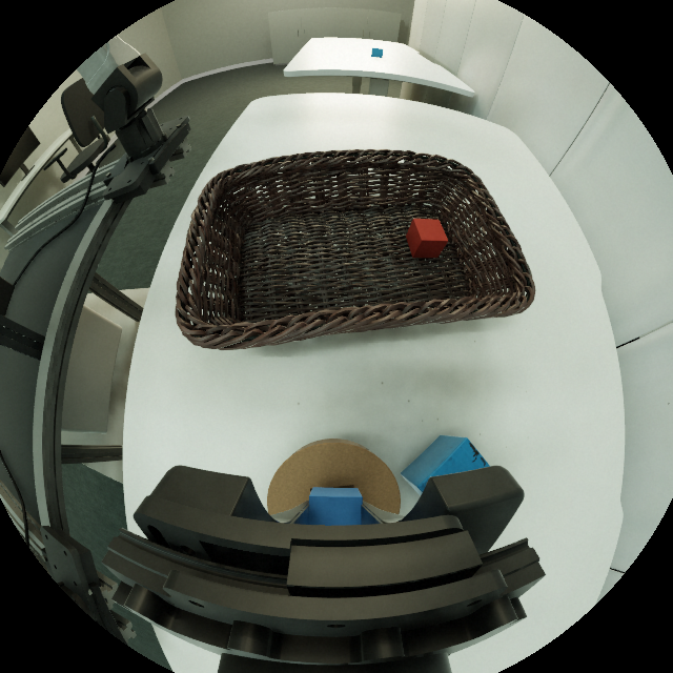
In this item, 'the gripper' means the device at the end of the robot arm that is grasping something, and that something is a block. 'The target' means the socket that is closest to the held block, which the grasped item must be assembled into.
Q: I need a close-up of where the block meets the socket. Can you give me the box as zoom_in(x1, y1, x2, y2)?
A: zoom_in(280, 450, 390, 560)
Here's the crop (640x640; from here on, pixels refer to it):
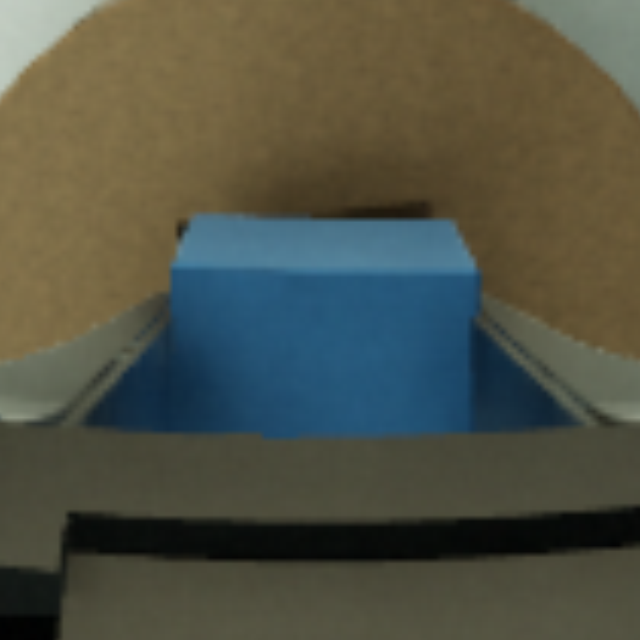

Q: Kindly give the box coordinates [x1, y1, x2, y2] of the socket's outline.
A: [175, 200, 450, 442]

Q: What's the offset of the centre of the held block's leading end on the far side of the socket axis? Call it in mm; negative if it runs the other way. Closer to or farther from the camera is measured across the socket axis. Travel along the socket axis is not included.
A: -3

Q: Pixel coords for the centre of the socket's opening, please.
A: (314, 327)

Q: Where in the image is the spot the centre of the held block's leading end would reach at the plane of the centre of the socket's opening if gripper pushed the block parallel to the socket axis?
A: (318, 303)

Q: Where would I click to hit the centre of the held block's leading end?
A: (319, 337)

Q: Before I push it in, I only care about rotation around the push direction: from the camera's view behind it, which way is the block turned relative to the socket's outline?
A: Clockwise

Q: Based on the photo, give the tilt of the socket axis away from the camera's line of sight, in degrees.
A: 20

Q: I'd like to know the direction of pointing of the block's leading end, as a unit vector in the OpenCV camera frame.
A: [-0.02, 0.39, 0.92]

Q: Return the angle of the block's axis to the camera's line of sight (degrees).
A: 15

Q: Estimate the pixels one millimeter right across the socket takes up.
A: 8.3

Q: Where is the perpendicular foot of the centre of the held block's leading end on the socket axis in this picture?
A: (315, 362)

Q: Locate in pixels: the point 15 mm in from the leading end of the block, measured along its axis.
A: (321, 373)

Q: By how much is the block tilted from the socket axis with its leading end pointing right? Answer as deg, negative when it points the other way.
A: 0

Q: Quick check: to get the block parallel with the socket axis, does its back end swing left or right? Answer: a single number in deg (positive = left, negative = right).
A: 0

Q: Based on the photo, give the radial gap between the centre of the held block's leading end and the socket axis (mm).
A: 3
